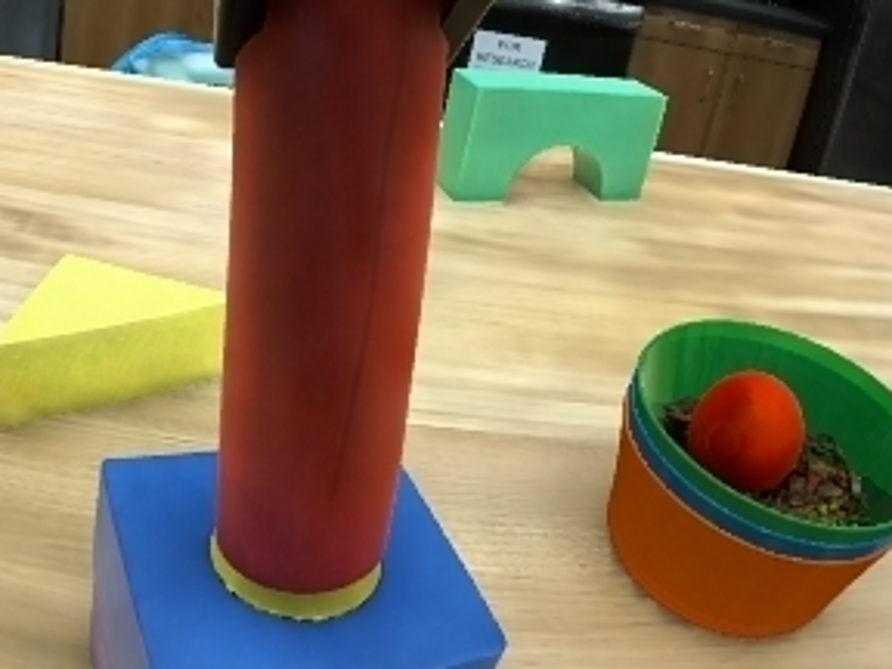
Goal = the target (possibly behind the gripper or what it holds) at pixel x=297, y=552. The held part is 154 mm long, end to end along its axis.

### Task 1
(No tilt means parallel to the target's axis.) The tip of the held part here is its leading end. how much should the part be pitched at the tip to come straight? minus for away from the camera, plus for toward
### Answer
-2°
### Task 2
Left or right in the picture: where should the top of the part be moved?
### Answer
Right
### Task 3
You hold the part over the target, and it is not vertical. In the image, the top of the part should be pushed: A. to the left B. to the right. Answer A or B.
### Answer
B
